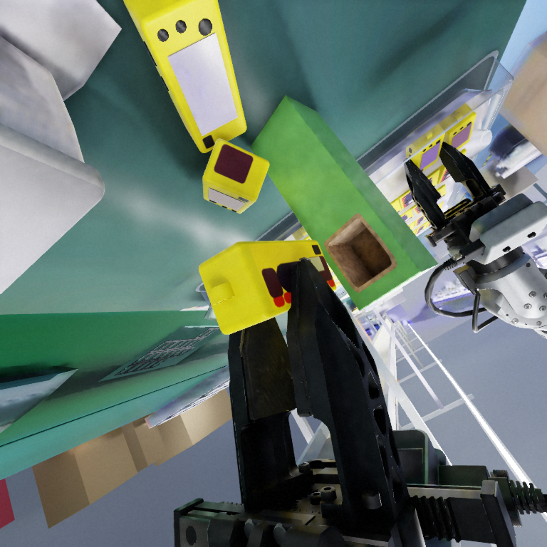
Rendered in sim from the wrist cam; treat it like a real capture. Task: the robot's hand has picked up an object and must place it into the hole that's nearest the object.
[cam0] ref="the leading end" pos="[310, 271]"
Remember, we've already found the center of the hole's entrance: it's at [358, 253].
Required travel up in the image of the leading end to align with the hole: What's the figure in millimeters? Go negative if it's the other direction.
4.4
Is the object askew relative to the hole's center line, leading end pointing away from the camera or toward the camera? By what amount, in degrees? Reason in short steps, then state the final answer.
Leading end at [310, 271]
50 mm back along its center line: [248, 286]
If it were straight, that would be at [234, 288]
The difference has a component of 13.4 px toward the camera
At about 1.94 px/mm, that's 13.4 / 1.94 = 6.9 mm
Its back end leans asin(6.9 / 50) = 8° that way, so its leading end points away from the camera
Final answer: away, 8°
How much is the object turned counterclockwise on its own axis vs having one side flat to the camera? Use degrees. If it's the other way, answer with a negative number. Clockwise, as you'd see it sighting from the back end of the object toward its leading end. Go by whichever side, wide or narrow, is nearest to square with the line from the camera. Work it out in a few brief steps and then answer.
Across its leading end, its midline runs from [300, 247] to [320, 296]
Square to the camera, that would run from [304, 246] to [316, 297]
So it's rolled about 10° counterclockwise
Final answer: 10
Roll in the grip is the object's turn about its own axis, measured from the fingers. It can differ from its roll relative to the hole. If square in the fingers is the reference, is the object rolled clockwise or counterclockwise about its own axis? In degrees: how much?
counterclockwise, 3°
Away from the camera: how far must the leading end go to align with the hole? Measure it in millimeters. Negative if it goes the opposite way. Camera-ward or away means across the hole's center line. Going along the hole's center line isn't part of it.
-16.0
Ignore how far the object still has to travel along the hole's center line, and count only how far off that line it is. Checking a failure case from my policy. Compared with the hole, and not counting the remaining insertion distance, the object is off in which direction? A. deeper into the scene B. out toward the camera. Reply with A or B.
A
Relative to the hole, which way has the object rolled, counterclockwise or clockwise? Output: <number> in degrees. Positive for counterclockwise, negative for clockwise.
-13
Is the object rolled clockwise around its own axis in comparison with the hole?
yes
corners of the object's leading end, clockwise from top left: [284, 256], [317, 239], [338, 289], [303, 302]
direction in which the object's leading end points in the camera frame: [0.53, -0.10, 0.84]
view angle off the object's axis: 26°
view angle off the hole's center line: 25°
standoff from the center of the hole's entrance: 21.3 mm
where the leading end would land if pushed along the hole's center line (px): [332, 267]
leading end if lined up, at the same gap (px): [337, 256]
